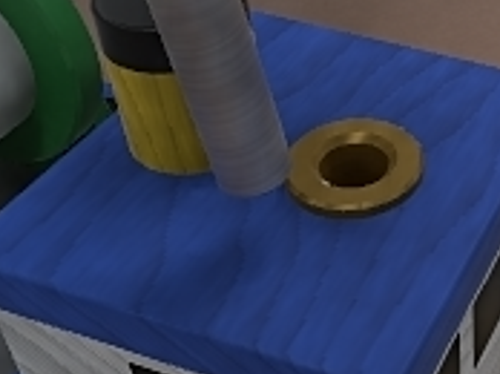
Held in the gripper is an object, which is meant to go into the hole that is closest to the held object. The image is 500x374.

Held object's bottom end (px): (259, 183)
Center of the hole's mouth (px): (353, 159)
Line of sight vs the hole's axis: 50°
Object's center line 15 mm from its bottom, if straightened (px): (239, 71)
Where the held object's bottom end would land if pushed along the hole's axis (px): (267, 222)
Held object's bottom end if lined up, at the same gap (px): (349, 121)
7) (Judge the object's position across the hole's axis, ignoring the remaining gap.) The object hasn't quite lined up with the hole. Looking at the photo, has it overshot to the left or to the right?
It has overshot to the left.
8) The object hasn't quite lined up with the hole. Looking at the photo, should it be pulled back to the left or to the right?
It should be pulled back to the right.
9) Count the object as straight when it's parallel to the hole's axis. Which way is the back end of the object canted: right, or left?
It's canted left.
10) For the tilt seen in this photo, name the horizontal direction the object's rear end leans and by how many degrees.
Left, 7°
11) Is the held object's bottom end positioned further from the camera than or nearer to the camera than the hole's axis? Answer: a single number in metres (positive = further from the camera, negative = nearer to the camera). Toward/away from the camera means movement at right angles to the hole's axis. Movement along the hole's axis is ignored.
-0.0086
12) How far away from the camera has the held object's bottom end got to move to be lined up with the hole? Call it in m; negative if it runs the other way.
0.0086
